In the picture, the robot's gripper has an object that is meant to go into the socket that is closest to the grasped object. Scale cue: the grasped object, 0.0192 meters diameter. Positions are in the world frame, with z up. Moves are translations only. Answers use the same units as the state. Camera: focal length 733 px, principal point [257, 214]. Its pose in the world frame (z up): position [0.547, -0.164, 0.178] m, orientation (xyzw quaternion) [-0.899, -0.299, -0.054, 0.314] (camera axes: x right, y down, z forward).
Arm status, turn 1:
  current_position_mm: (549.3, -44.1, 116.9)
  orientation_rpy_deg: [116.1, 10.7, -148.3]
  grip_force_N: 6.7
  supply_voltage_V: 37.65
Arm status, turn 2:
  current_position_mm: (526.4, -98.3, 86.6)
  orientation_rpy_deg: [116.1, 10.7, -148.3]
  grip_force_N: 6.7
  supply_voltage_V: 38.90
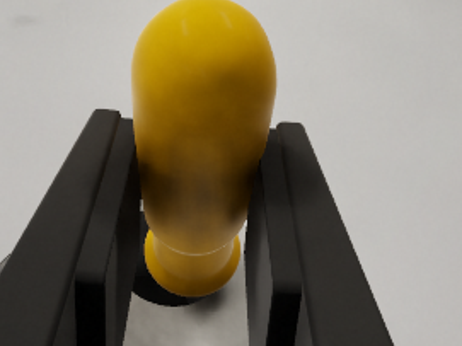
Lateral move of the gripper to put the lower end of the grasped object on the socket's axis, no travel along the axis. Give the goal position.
(522.6, -100.3, 86.6)
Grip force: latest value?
6.7 N
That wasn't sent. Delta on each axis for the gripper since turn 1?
(-22.9, -54.2, -30.3)
